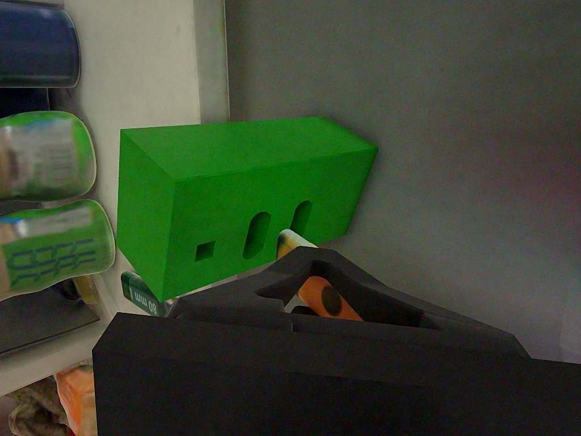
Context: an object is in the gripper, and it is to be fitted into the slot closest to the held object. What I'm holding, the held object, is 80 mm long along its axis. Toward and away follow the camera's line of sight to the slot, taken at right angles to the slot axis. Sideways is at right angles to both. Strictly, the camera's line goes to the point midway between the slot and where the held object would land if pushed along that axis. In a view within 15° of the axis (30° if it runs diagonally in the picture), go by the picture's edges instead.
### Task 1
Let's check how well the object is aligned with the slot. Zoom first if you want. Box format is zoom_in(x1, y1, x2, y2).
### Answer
zoom_in(200, 150, 370, 320)
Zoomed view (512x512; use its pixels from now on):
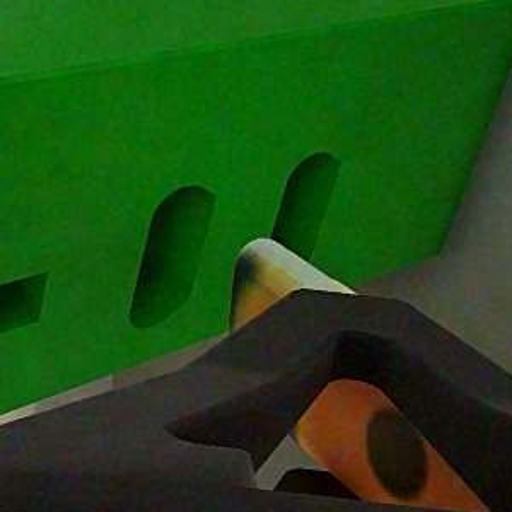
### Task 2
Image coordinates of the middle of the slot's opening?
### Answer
[172, 257]
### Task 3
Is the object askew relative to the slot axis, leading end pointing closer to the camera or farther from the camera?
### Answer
Farther
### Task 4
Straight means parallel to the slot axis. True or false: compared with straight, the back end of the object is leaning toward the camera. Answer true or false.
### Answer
true
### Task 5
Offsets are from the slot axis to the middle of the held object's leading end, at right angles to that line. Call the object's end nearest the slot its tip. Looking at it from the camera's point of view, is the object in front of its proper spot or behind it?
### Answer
behind
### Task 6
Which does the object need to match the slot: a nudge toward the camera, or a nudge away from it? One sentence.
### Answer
It needs a nudge toward the camera.
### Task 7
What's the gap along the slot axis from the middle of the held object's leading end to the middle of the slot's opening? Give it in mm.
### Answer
15.2 mm
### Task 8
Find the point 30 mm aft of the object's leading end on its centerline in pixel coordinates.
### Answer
[392, 416]
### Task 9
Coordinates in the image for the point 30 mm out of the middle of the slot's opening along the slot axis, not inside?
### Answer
[314, 384]
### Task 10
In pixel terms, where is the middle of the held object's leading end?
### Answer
[254, 309]
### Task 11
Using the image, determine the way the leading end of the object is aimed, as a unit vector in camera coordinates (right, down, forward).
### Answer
[-0.56, -0.36, 0.75]
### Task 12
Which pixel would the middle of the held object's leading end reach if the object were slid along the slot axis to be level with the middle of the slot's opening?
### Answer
[185, 248]
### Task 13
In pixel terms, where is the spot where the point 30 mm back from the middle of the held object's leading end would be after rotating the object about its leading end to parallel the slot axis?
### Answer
[411, 448]
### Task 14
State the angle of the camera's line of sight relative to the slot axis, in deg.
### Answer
55.4°
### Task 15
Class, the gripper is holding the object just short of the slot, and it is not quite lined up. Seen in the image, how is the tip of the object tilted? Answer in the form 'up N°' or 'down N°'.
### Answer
down 2.5°
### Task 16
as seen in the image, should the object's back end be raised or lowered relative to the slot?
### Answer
it should be lowered.
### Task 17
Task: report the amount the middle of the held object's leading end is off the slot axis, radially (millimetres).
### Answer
2.4 mm
